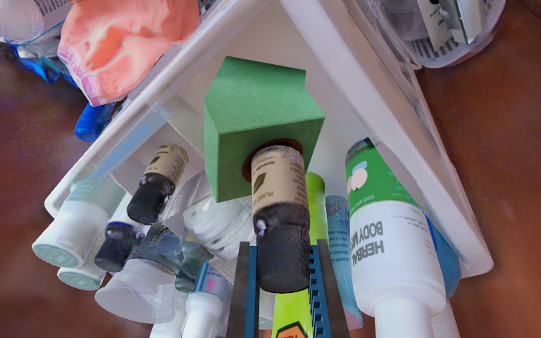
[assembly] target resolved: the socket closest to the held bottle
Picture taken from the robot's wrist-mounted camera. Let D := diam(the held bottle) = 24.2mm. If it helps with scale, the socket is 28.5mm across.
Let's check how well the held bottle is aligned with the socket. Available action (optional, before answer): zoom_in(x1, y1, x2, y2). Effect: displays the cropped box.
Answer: zoom_in(170, 88, 420, 338)
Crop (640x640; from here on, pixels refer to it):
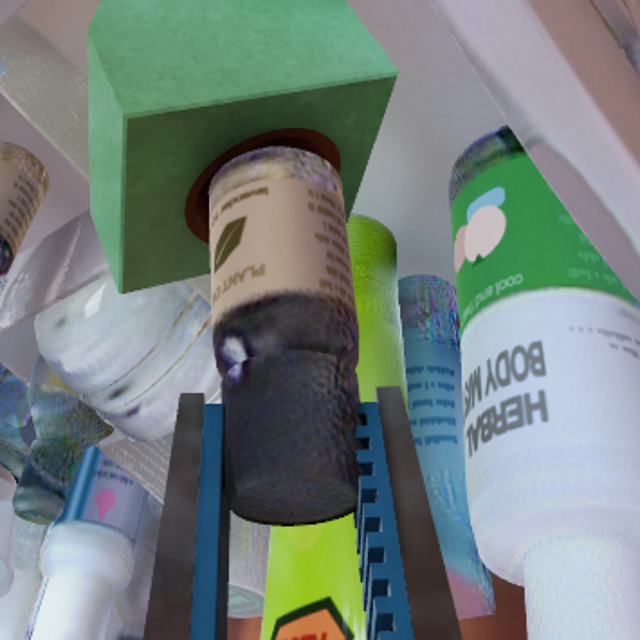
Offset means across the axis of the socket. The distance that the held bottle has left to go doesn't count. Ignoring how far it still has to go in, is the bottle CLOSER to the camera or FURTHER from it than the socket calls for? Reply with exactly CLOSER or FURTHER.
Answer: CLOSER
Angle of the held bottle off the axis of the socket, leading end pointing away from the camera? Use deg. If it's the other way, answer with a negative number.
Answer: +7.5
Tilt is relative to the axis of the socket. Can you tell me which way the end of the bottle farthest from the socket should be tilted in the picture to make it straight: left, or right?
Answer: Right
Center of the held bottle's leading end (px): (274, 187)
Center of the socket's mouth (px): (264, 191)
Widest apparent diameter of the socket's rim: 146 px
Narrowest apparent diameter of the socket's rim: 86 px
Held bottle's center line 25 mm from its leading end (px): (283, 301)
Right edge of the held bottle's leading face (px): (338, 170)
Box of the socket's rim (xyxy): [195, 136, 330, 239]
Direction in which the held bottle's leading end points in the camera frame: [-0.04, -0.77, 0.64]
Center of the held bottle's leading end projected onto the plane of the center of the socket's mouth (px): (261, 163)
